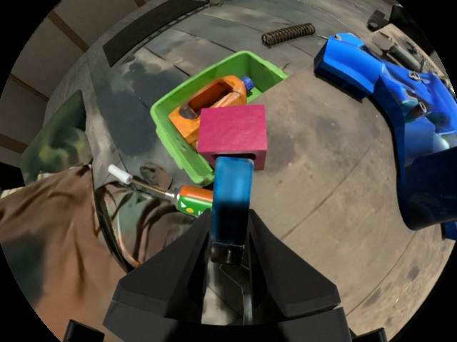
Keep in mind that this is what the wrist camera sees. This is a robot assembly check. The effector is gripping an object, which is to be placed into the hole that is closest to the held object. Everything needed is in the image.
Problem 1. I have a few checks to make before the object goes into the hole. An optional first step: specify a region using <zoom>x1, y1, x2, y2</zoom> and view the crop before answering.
<zoom>160, 110, 370, 320</zoom>
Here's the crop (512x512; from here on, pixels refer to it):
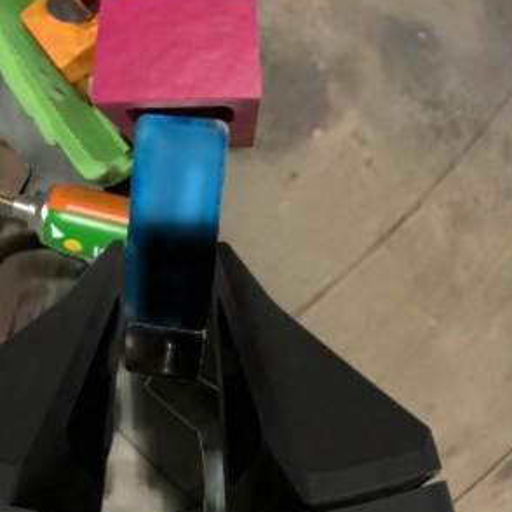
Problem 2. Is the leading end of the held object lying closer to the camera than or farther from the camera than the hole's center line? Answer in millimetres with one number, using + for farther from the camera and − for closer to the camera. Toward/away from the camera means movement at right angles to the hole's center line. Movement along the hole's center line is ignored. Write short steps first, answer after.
Leading end at (184, 117), hole at (180, 115)
Gap along the axis ≈ 1.6 mm
Pushed straight in, it lands at (184, 112)
Its miss has a component of 3.9 px closer to the camera
Scale that way ≈ 1.06 px/mm
Offset = 3.9 / 1.06 = 3.7 mm
=> -3.7
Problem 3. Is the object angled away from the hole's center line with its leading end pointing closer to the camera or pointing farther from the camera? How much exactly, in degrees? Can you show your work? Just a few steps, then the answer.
If it were straight, the object would be seen about 73° from end-on
It's seen about 86° from end-on
Its rear end leans 86 - 73 = 13° farther from the camera, so its leading end points closer to the camera
=> Closer, 13°
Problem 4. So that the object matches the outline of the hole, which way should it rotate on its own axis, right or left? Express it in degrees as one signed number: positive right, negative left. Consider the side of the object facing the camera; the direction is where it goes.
-1
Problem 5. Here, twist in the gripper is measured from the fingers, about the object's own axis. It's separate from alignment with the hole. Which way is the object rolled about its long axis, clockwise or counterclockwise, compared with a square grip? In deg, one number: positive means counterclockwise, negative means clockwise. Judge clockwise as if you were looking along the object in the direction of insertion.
8
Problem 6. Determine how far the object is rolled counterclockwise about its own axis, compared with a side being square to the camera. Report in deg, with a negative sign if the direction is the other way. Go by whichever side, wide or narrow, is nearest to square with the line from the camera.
7
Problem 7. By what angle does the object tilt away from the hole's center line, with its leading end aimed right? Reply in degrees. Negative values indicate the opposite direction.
4
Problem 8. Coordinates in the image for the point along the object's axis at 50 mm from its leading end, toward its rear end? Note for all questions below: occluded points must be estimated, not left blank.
(168, 292)
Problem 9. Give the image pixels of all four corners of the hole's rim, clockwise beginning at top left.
(121, 108), (234, 105), (234, 123), (135, 124)
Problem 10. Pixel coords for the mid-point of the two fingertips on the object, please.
(169, 257)
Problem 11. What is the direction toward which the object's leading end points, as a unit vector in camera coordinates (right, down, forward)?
[0.09, -1.00, -0.01]
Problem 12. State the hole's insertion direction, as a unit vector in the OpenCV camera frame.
[0.03, -0.98, 0.21]
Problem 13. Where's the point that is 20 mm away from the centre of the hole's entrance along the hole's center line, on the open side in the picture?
(179, 186)
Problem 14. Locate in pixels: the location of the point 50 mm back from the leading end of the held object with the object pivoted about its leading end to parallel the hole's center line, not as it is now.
(179, 303)
